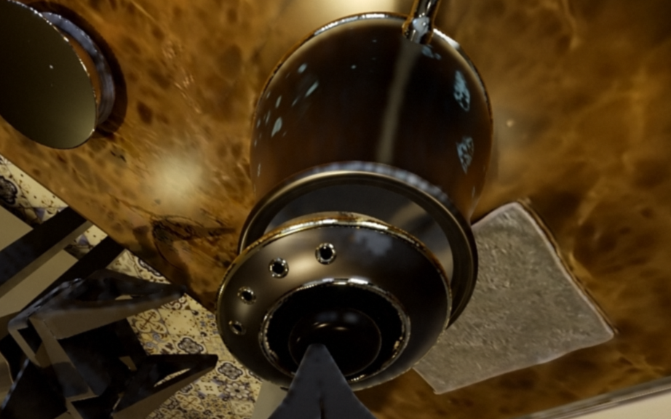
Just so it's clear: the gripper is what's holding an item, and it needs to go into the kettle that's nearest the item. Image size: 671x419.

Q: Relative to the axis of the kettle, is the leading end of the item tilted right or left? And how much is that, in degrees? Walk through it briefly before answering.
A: Leading end at (329, 295)
20 mm back along its center line: (333, 334)
If it were straight, that would be at (322, 334)
The difference has a component of 10.9 px right
At about 3.04 px/mm, that's 10.9 / 3.04 = 3.6 mm
Its tail end leans asin(3.6 / 20) = 10° that way, so its leading end points left
Answer: left, 10°
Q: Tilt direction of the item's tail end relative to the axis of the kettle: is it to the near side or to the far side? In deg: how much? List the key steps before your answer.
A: If it were straight, the item would be seen about 41° from end-on
It's seen about 40° from end-on
Its tail end leans 41 - 40 = 1° to the near side, so its leading end points to the far side
Answer: near side, 1°
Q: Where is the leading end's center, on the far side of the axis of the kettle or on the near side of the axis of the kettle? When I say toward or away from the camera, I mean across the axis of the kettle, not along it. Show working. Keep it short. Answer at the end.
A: Leading end at (329, 295), kettle at (349, 283)
Gap along the axis ≈ 7.7 mm
Pushed straight in, it lands at (331, 282)
Its miss has a component of 2.4 px to the far side
Scale that way ≈ 2.01 px/mm
Offset = 2.4 / 2.01 = 1.2 mm
Answer: far side
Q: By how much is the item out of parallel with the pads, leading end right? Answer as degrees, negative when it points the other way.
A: -1
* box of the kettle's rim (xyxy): [245, 179, 468, 355]
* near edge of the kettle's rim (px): (367, 177)
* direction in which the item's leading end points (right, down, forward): [-0.01, -0.62, 0.79]
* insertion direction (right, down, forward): [0.17, -0.62, 0.77]
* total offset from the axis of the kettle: 7.0 mm
